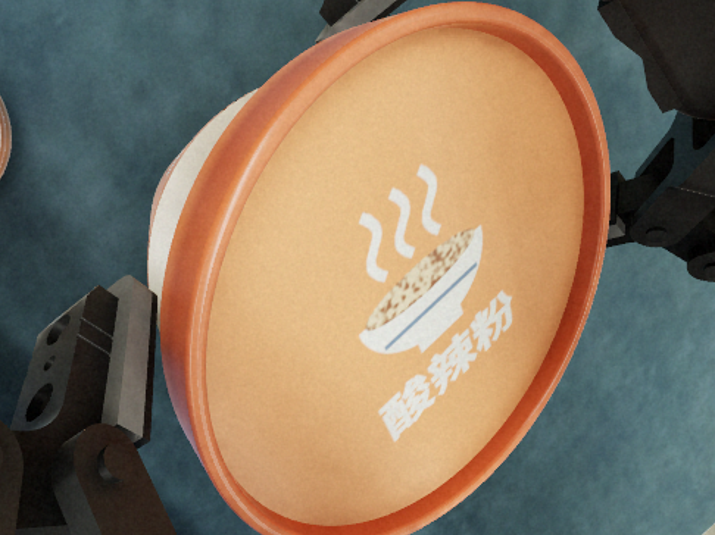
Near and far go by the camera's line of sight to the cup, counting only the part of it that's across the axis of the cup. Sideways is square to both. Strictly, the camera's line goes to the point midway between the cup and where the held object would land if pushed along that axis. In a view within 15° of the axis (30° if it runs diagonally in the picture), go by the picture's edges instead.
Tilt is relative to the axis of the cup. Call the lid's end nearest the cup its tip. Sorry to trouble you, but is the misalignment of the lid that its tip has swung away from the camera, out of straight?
No
